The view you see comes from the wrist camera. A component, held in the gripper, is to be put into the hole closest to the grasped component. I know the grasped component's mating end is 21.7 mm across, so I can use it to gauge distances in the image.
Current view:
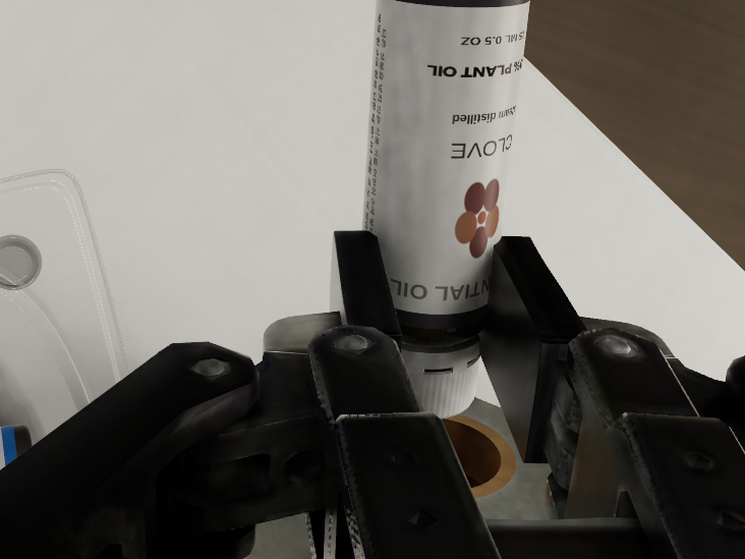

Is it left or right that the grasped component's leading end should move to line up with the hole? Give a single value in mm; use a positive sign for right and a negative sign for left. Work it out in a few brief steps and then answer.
Leading end at x=416, y=390, hole at x=439, y=451
Gap along the axis ≈ 18.3 mm
Pushed straight in, it lands at x=407, y=471
Its miss has a component of 28.9 px left
Scale that way ≈ 5.16 px/mm
Offset = 28.9 / 5.16 = 5.6 mm
So: 5.6

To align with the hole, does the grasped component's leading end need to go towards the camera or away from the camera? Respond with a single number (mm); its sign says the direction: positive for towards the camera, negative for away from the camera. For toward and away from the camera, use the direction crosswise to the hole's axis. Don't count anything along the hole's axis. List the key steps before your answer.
Leading end at x=416, y=390, hole at x=439, y=451
Gap along the axis ≈ 18.3 mm
Pushed straight in, it lands at x=407, y=471
Its miss has a component of 24.7 px towards the camera
Scale that way ≈ 2.97 px/mm
Offset = 24.7 / 2.97 = 8.3 mm
So: -8.3

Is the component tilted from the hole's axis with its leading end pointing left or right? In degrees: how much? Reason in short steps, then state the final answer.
Leading end at x=416, y=390
50 mm back along its center line: x=439, y=130
If it were straight, that would be at x=445, y=131
The difference has a component of 5.7 px left
At about 6.1 px/mm, that's 5.7 / 6.1 = 0.9 mm
Its back end leans asin(0.9 / 50) = 1° that way, so its leading end points right
So: right, 1 degree

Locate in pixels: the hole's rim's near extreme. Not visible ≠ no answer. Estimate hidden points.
x=435, y=488

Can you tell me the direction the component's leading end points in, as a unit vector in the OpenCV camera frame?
[-0.02, 0.92, 0.39]

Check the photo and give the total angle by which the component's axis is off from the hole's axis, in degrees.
1 degree
